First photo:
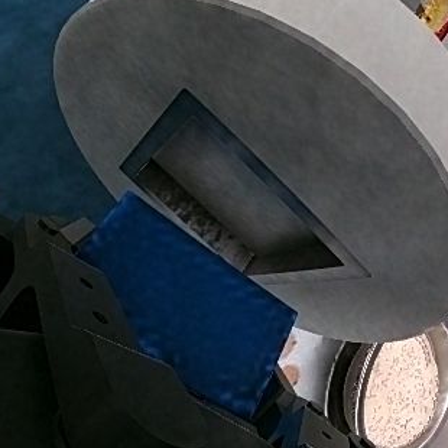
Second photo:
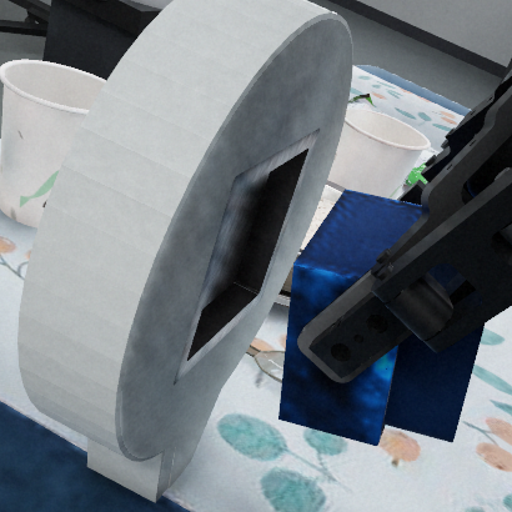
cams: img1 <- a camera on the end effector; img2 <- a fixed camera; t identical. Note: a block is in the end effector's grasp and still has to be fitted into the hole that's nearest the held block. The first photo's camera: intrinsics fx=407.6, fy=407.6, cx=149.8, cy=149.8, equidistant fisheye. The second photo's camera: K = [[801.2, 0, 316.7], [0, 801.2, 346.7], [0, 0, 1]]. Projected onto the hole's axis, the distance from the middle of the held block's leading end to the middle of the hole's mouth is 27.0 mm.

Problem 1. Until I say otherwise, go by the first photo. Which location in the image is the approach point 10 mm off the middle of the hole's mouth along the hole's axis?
(208, 236)

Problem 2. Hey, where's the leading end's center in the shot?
(176, 281)

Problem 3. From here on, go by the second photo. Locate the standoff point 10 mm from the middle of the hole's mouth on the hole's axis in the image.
(275, 262)

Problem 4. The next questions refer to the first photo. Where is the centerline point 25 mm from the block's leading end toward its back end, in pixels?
(139, 340)

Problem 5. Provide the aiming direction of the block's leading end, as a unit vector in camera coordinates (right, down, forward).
[0.51, -0.62, 0.60]

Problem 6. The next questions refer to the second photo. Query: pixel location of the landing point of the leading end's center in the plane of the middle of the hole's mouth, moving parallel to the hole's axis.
(247, 269)

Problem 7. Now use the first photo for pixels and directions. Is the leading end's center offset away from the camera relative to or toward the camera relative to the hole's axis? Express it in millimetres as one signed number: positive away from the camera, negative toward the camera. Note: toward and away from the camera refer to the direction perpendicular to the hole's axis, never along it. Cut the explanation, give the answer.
+10

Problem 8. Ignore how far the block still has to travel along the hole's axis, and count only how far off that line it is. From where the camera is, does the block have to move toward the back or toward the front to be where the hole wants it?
front

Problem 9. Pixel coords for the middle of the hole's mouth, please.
(224, 214)

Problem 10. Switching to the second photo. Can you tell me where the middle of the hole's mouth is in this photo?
(250, 250)

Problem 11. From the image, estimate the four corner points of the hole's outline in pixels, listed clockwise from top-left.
(237, 191), (309, 147), (259, 293), (186, 362)

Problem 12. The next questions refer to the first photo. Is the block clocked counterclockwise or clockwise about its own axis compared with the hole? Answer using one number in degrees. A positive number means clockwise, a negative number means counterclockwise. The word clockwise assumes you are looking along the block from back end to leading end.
-6.2

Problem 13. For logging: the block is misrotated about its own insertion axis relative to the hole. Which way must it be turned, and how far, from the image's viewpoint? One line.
clockwise 6.2 degrees

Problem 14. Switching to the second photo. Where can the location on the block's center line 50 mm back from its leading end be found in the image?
(449, 334)

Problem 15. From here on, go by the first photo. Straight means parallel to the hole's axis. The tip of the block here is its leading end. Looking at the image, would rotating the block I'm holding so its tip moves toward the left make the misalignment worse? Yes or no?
Yes

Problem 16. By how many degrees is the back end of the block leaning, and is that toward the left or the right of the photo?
6.2°, toward the right.

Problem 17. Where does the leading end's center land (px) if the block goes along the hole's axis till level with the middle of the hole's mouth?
(220, 225)

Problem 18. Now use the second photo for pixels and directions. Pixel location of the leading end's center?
(312, 301)

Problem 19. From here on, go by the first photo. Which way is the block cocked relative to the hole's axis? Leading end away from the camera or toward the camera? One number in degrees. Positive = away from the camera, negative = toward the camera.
+10.4
